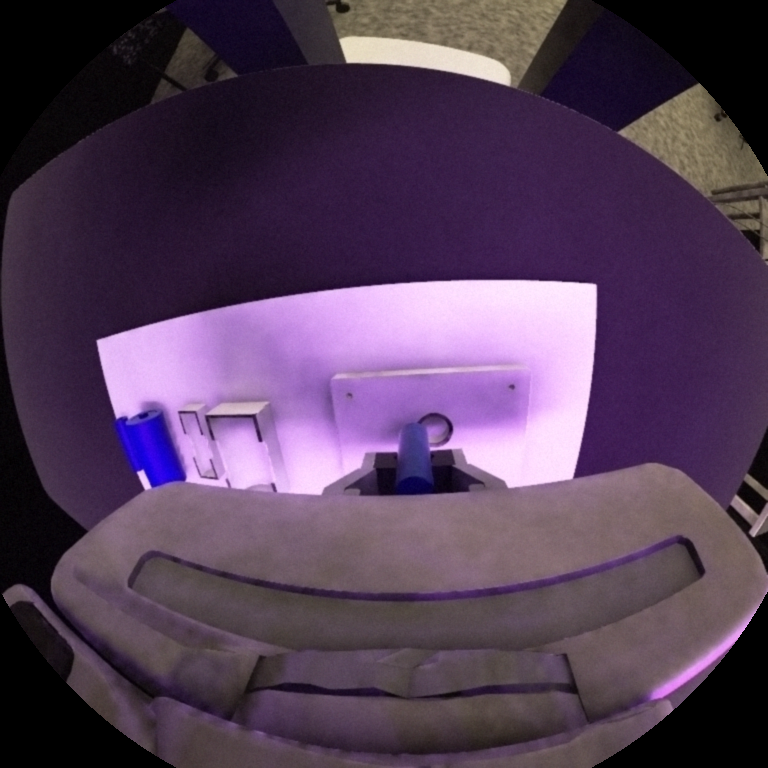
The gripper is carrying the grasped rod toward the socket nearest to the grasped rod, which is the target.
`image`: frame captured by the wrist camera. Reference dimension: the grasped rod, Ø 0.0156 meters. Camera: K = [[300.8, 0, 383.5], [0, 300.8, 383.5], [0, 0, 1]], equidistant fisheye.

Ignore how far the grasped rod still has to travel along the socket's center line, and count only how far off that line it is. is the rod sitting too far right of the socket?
no

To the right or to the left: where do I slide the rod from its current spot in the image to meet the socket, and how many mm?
To the right, 11.3 mm

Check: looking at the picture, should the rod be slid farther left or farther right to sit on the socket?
Farther right

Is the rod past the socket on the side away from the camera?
No
